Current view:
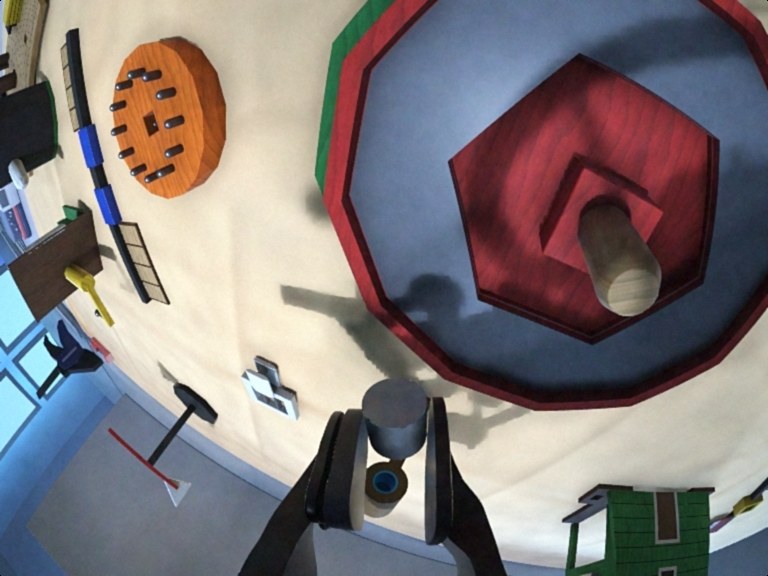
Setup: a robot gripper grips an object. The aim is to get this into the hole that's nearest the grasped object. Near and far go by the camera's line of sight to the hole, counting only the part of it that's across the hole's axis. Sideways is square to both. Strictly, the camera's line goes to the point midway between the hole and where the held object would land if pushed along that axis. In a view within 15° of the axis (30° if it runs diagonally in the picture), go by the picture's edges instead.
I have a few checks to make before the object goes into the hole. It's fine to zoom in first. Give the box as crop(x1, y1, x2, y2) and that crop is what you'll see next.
crop(340, 410, 450, 520)
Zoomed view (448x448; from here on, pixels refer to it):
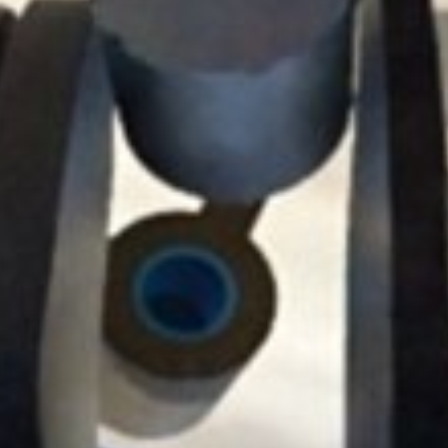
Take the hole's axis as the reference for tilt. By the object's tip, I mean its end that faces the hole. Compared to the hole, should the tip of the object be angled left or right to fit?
Left.
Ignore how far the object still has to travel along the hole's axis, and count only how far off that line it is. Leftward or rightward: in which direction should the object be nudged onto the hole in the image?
Leftward
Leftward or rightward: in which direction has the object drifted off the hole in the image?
Rightward
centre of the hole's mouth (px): (184, 293)
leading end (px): (244, 193)
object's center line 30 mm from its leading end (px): (226, 21)
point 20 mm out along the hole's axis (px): (212, 238)
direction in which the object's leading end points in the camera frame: [0.08, 0.83, 0.54]
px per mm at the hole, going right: 8.8
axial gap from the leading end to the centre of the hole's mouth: 28.8 mm
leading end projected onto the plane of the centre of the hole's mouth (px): (200, 279)
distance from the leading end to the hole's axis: 2.5 mm
